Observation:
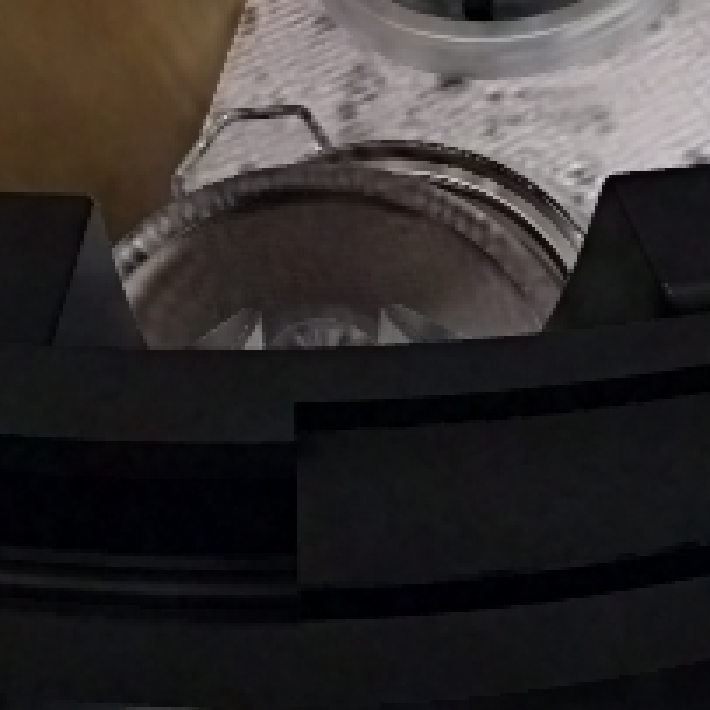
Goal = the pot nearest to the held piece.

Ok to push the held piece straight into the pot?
No. Swing the held piece's back end 17° to the left, pivoting on its lower end. Move the held piece 1.7 mm to the right and 13.3 mm toward the top of the picture. Then slide it straight in.
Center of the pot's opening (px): (357, 363)
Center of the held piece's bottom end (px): (320, 402)
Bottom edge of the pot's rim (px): (364, 611)
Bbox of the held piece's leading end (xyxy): [45, 164, 594, 671]
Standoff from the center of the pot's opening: 21.0 mm
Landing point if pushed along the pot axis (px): (350, 429)
